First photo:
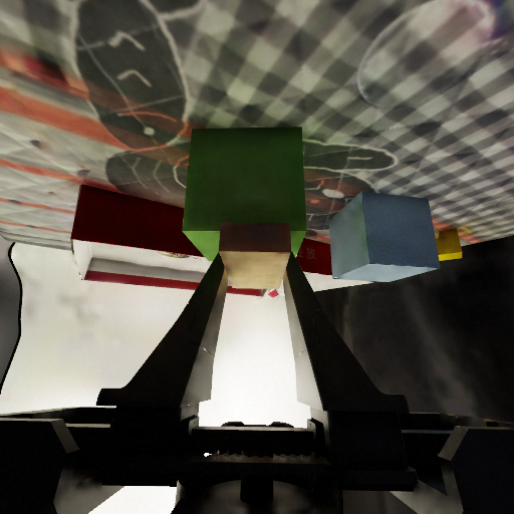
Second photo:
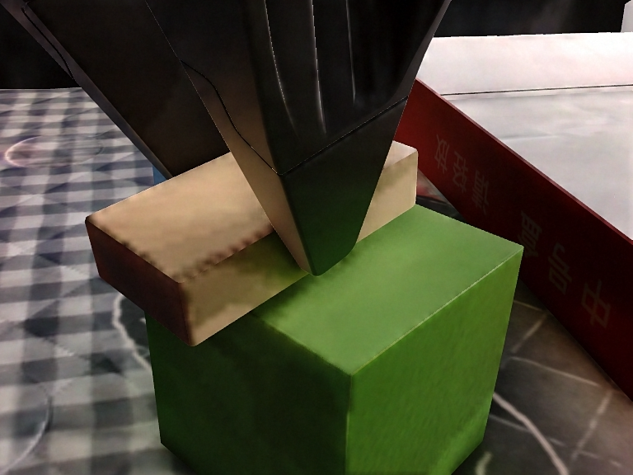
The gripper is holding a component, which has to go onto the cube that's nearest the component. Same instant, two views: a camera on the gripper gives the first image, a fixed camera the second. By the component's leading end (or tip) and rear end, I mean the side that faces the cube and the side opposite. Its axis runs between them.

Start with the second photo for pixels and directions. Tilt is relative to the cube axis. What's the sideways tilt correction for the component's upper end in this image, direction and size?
Right, 4°

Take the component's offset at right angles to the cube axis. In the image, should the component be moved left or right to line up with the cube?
Right

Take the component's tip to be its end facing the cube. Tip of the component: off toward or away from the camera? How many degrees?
Away, 4°

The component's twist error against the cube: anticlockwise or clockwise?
The twist error is clockwise.

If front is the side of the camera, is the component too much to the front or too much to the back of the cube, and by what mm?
Too much to the front, 6.7 mm.

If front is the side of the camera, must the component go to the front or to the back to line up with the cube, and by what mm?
To the back, 6.7 mm.

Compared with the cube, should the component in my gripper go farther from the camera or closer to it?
It should go farther from the camera.
